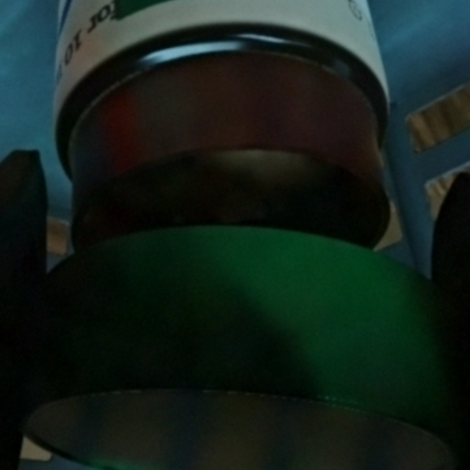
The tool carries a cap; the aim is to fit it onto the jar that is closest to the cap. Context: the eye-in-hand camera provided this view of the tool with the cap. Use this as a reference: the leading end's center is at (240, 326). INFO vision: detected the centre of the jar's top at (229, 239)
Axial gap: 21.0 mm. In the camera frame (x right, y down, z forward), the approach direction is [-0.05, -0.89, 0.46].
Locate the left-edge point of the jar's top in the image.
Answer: (73, 253)
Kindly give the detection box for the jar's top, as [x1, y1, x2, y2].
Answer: [71, 143, 391, 303]
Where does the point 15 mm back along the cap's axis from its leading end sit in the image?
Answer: (235, 417)
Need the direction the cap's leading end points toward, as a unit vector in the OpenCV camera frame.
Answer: [0.09, -0.88, 0.46]
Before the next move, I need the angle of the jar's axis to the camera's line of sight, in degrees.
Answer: 61
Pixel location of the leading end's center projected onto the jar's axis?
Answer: (239, 344)
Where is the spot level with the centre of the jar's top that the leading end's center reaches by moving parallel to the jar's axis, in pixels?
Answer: (230, 216)
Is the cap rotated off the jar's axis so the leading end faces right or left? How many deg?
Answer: 8° right
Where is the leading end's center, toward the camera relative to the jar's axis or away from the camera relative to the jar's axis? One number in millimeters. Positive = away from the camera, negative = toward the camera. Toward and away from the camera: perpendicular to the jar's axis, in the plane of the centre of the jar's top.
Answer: -8
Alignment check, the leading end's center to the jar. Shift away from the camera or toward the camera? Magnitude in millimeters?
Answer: 8 mm away
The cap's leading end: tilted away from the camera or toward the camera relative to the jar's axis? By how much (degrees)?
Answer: 1° away
